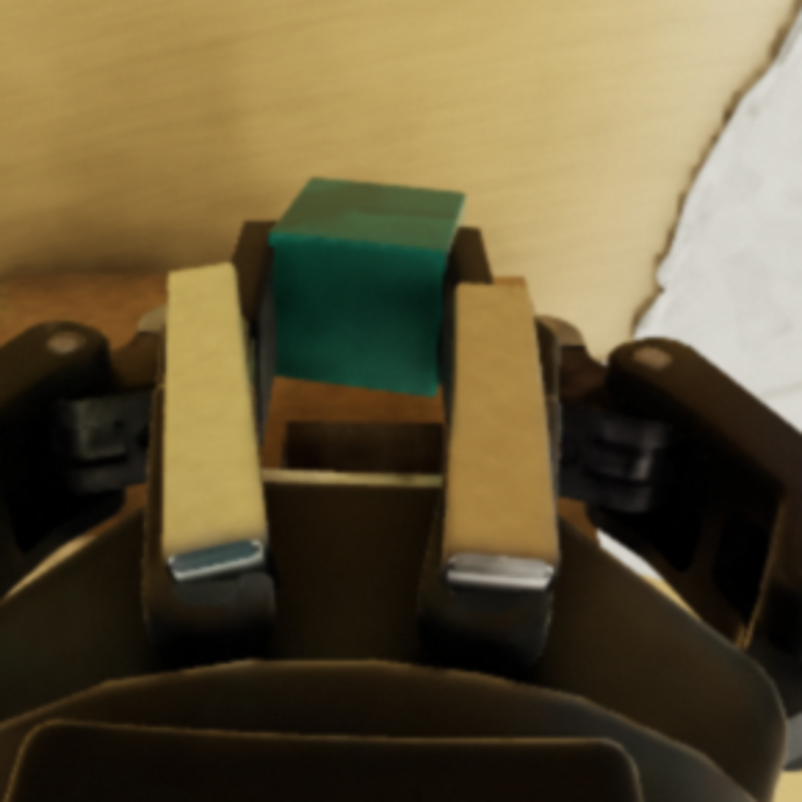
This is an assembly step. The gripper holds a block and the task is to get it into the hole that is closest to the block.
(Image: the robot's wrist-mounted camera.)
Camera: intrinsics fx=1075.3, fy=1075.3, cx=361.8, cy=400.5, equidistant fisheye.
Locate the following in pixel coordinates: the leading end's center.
(368,350)
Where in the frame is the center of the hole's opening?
(364,463)
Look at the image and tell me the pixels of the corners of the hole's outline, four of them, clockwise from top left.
(286,420), (443,422), (452,511), (274,509)
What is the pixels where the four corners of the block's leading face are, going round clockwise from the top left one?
(309,307), (457,325), (435,399), (270,377)
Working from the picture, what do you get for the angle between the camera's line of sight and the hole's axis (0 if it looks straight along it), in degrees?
56 degrees
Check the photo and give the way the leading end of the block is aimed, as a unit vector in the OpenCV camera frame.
[-0.02, 0.84, 0.53]
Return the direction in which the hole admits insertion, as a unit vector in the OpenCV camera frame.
[-0.01, 0.86, 0.52]
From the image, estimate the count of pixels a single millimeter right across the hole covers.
5.6
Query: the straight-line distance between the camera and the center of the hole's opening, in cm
19.4 cm
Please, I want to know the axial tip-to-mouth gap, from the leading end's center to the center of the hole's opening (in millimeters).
16 mm
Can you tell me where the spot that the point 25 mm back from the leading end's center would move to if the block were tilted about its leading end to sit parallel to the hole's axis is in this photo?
(369,222)
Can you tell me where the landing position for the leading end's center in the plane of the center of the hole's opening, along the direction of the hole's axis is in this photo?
(367,426)
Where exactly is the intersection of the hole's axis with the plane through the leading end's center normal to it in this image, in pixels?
(365,384)
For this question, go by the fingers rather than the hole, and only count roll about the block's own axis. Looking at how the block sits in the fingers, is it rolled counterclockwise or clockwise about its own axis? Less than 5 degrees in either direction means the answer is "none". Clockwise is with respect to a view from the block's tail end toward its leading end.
clockwise
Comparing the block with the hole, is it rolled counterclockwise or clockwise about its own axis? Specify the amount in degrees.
clockwise, 12 degrees
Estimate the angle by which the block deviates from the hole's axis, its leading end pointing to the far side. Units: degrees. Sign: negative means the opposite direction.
1
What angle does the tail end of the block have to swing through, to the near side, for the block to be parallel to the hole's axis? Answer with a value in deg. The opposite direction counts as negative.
-1
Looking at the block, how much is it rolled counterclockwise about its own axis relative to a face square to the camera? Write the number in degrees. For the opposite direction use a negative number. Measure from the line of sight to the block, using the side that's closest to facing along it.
-11
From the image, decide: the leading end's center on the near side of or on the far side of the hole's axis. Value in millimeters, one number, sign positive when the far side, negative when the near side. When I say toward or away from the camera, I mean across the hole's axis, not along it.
13
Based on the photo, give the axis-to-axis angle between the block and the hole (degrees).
2 degrees
